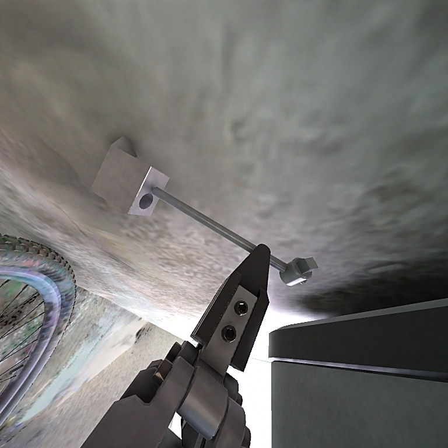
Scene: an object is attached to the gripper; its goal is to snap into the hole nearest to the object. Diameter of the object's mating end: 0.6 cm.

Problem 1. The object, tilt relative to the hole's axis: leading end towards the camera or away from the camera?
towards
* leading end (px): (153, 189)
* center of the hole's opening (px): (146, 201)
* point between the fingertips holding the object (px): (264, 246)
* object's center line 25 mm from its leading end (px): (184, 208)
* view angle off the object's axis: 58°
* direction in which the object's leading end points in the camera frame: [-0.85, -0.50, 0.12]
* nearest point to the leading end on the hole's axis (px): (146, 201)
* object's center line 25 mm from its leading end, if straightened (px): (183, 207)
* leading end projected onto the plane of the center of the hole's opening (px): (153, 189)
